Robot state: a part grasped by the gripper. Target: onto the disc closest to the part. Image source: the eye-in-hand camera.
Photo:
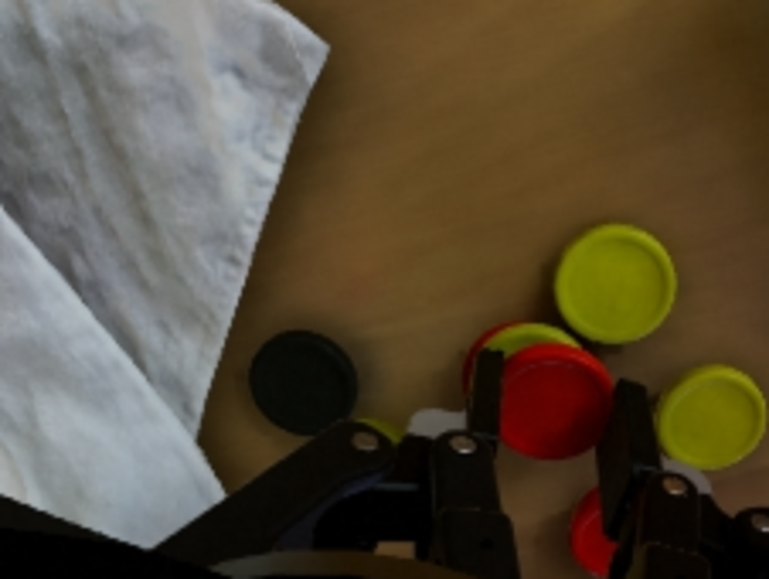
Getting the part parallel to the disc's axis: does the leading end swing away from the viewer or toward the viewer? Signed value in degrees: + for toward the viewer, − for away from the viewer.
-4
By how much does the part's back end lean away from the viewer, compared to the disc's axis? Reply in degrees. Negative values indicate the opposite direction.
4
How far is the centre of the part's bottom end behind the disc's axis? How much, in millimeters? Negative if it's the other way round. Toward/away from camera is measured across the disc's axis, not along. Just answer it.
-2.1
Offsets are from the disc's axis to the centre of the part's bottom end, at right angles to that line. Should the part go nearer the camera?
No
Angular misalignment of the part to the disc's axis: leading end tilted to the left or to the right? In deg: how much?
1° left
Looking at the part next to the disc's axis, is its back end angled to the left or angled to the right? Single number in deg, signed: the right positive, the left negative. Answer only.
1
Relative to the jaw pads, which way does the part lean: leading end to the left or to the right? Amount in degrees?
Can't tell exactly from this view: probably between 18° left and 17° right. I'd look again from closer, or from another side.
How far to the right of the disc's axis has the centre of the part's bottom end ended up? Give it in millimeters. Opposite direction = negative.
5.0
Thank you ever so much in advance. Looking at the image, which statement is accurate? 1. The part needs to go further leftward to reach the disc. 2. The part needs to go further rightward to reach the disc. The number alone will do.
1
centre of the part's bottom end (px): (550, 397)
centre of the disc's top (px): (531, 386)
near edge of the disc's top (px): (532, 330)
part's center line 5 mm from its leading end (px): (551, 408)
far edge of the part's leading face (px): (549, 449)
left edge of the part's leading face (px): (487, 396)
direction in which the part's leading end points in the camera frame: [-0.06, -0.37, 0.93]
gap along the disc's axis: 10.0 mm
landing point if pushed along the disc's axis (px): (550, 379)
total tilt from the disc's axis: 4°
